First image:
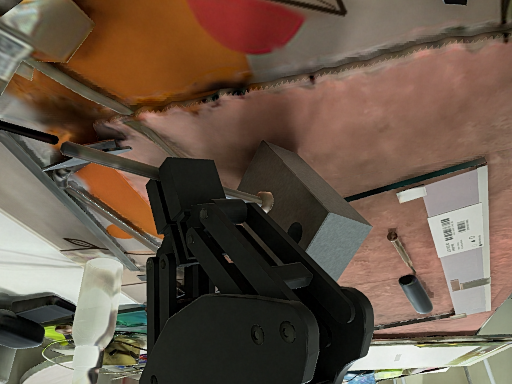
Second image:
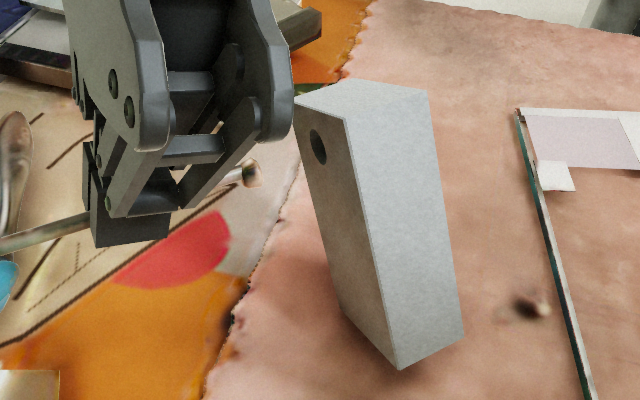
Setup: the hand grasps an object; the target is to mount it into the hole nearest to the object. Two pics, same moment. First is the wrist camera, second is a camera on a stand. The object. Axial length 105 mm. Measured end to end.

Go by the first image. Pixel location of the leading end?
[268, 203]
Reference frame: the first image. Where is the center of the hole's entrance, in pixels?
[294, 234]
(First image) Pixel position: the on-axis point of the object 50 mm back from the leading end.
[148, 169]
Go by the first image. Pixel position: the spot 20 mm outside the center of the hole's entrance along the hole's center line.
[254, 222]
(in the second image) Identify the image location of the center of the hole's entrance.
[317, 147]
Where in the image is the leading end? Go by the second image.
[258, 170]
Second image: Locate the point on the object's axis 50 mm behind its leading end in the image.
[80, 227]
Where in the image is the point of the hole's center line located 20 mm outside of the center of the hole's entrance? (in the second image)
[252, 170]
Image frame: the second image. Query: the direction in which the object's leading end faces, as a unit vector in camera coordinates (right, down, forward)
[0.90, -0.31, 0.32]
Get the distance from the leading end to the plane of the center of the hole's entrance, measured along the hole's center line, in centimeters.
1.64 cm
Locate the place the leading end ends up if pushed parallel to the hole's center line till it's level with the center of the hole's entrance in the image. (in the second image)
[309, 152]
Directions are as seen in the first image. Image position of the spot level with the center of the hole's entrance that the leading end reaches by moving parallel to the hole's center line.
[300, 214]
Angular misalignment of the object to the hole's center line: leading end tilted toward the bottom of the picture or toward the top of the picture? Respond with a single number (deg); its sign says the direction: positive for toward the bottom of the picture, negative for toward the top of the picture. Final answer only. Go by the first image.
-2
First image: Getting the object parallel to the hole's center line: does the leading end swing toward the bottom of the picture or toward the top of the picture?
Down
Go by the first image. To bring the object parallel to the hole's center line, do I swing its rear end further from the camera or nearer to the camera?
Further
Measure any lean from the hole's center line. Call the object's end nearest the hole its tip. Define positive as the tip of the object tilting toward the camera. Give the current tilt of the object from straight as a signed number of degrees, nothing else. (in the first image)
-2
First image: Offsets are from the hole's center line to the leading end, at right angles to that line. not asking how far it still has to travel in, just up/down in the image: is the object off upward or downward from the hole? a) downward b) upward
b
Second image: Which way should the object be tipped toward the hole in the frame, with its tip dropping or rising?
rising
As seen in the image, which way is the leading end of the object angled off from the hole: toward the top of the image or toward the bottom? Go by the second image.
bottom
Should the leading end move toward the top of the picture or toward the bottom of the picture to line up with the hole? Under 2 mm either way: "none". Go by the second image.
none
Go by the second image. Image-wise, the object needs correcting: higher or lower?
Higher
